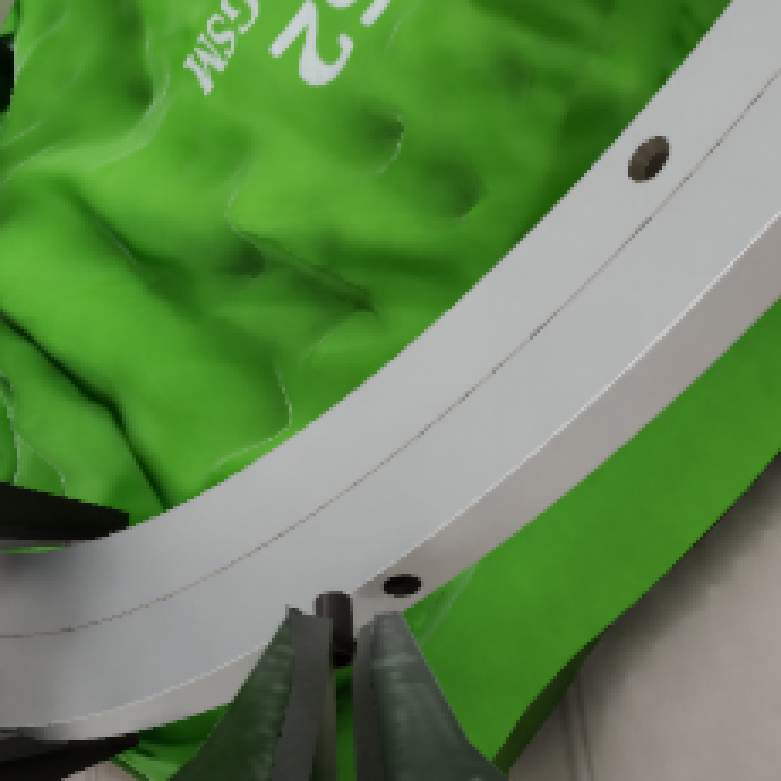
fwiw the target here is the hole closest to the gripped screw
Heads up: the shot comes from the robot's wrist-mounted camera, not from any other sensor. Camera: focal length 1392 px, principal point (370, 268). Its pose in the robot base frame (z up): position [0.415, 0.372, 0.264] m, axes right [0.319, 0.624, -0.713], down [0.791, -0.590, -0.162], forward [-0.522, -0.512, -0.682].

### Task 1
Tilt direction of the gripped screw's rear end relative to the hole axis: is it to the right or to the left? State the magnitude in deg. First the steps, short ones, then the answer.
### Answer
Leading end at (332, 602)
10 mm back along its center line: (338, 685)
If it were straight, that would be at (338, 685)
The difference has a component of 0.0 px to the left
At about 9.56 px/mm, that's 0.0 / 9.56 = 0.0 mm
Its rear end leans asin(0.0 / 10) = 0° that way
Answer: 0 degrees
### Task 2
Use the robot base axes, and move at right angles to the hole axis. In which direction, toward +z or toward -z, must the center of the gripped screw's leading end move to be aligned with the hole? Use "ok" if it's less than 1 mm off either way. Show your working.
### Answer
Move to the right ≈ 7.9 mm, along [0.24, 0.66, -0.71]
Move away from the viewer ≈ 2.5 mm, along [0.21, -0.75, -0.63]
z: 7.9 × -0.71 + 2.5 × -0.63 = -7.2 mm
Answer: -z
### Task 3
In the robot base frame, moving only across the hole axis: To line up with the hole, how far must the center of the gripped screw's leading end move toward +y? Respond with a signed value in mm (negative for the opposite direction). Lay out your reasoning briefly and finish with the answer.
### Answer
Move to the right ≈ 7.9 mm, along [0.24, 0.66, -0.71]
Move away from the viewer ≈ 2.5 mm, along [0.21, -0.75, -0.63]
y: 7.9 × 0.66 + 2.5 × -0.75 = 3.3 mm
Answer: 3.3
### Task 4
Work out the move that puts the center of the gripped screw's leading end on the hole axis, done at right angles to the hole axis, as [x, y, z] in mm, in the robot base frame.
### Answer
[2.4, 3.3, -7.2]
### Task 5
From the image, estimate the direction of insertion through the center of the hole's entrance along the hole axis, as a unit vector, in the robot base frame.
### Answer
[-0.95, 0.00, -0.32]
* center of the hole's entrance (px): (402, 585)
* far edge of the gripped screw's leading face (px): (334, 612)
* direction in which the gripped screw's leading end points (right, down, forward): [-0.07, -0.70, 0.71]
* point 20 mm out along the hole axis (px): (420, 753)
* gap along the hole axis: 2.9 mm
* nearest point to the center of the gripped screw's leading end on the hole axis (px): (404, 608)
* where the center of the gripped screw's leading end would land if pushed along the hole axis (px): (331, 579)
